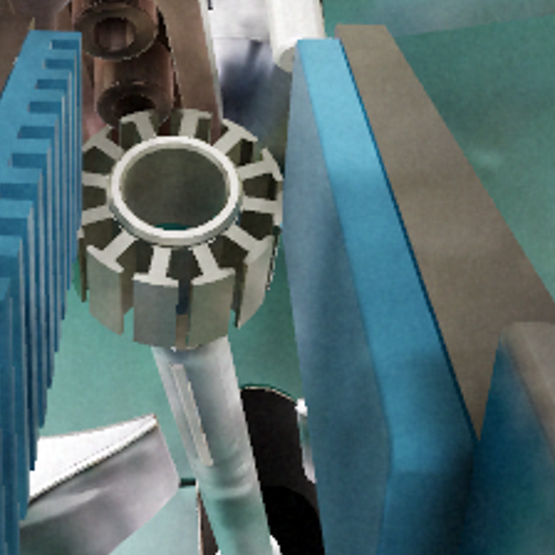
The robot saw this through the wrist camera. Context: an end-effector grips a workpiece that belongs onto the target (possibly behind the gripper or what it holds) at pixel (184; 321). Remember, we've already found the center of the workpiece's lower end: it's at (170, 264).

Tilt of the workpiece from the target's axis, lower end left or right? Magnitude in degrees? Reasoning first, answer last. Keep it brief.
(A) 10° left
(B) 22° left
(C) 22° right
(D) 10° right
Lower end at (170, 264)
10 mm back along its center line: (174, 195)
If it were straight, that would be at (153, 198)
The difference has a component of 21.4 px right
At about 12.6 px/mm, that's 21.4 / 12.6 = 1.7 mm
Its back end leans asin(1.7 / 10) = 10° that way, so its lower end points left
Answer: A
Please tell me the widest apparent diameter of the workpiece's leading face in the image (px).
202
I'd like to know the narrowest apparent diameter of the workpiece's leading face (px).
169
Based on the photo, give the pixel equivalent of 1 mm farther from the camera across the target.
9.3
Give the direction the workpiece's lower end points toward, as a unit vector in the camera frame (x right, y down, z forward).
[0.00, 0.57, 0.82]
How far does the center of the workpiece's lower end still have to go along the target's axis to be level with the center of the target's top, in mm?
10.8 mm
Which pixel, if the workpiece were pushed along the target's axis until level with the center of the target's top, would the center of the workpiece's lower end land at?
(186, 324)
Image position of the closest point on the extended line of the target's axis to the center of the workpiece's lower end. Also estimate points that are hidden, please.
(167, 261)
